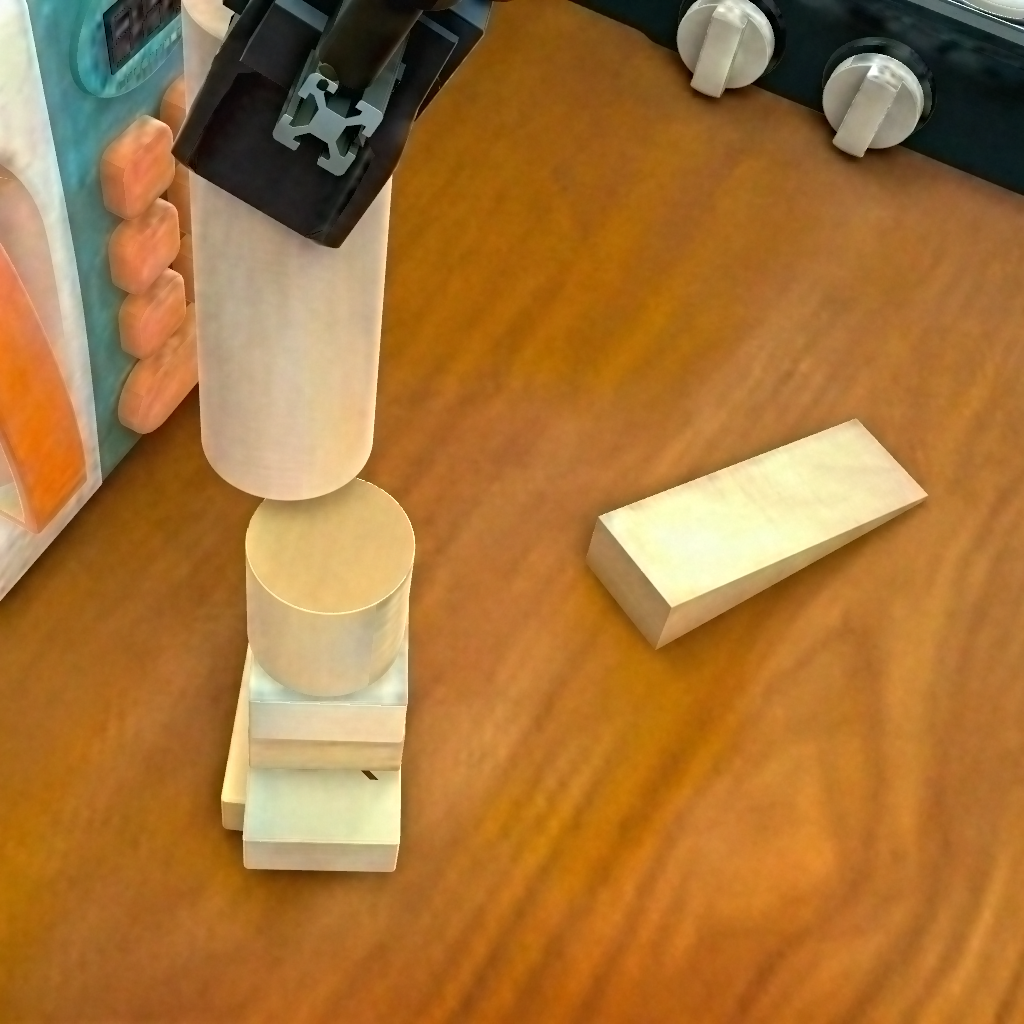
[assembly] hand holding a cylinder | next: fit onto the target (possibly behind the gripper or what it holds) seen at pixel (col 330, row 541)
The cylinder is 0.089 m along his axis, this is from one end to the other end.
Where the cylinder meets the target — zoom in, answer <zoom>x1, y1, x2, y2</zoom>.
<zoom>10, 150, 610, 750</zoom>
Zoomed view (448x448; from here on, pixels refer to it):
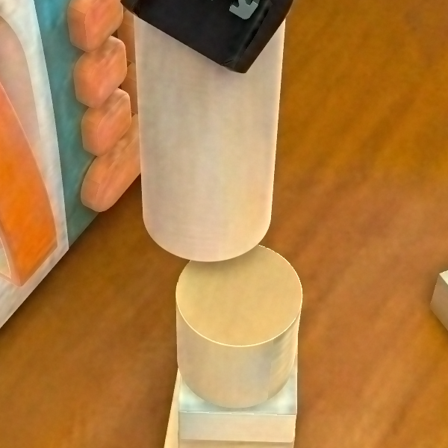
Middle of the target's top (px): (239, 292)
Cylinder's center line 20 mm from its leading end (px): (208, 153)
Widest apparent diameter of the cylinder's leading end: 127 px
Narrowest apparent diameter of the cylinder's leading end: 93 px
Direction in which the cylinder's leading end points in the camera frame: [-0.12, 0.64, 0.76]
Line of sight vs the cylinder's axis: 42°
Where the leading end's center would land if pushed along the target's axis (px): (207, 235)
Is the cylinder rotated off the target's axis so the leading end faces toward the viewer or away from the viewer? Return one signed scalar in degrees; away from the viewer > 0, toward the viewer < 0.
-5
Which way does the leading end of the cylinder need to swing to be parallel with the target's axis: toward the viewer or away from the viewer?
Away
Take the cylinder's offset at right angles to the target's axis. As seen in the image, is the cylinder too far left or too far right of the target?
Too far left
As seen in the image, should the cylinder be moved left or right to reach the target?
Right
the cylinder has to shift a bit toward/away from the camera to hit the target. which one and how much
toward, 16.3 mm
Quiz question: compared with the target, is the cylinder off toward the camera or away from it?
Away from it
